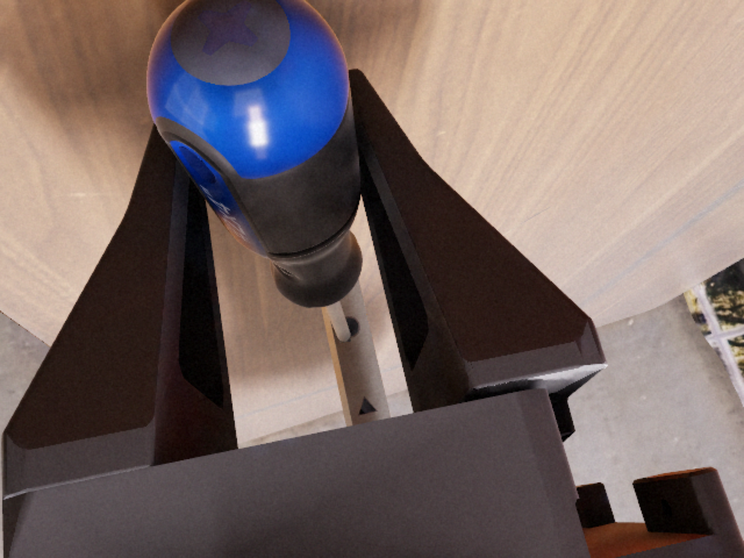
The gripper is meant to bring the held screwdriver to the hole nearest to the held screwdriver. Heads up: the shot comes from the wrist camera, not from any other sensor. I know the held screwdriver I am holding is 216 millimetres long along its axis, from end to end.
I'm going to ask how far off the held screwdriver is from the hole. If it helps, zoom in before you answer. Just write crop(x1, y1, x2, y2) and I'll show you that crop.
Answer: crop(300, 280, 420, 400)
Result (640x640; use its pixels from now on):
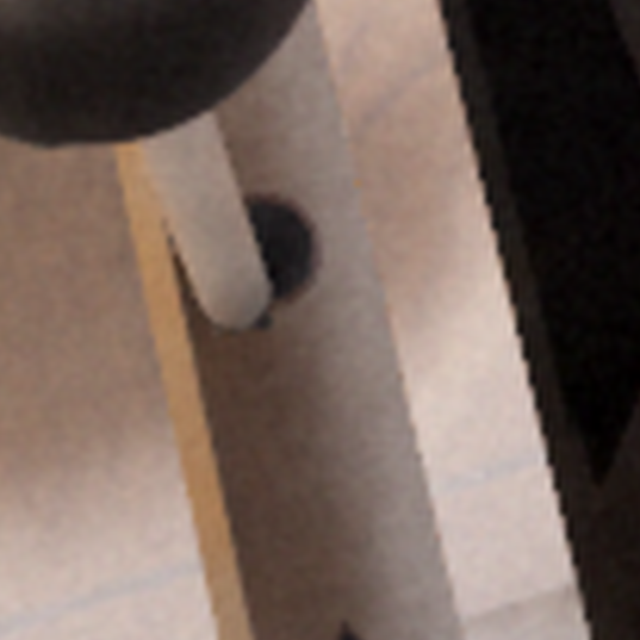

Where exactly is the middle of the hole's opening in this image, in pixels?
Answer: [262, 251]

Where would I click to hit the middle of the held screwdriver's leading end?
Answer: [245, 319]

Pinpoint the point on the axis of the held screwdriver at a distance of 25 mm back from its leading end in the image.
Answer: [220, 252]

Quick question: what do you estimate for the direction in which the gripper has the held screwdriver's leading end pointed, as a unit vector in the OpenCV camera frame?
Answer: [0.04, 0.30, 0.95]

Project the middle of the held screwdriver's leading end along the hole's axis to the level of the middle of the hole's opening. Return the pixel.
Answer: [240, 346]

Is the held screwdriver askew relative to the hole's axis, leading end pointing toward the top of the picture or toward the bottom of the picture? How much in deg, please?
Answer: 2° up

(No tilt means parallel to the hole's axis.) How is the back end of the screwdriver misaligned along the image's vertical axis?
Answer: Tilted down

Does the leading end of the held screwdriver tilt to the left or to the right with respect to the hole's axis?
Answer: Right

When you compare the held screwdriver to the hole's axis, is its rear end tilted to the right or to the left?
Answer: Left

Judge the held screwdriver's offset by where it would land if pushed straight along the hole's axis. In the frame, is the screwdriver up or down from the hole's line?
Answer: It's down from the line in the frame.
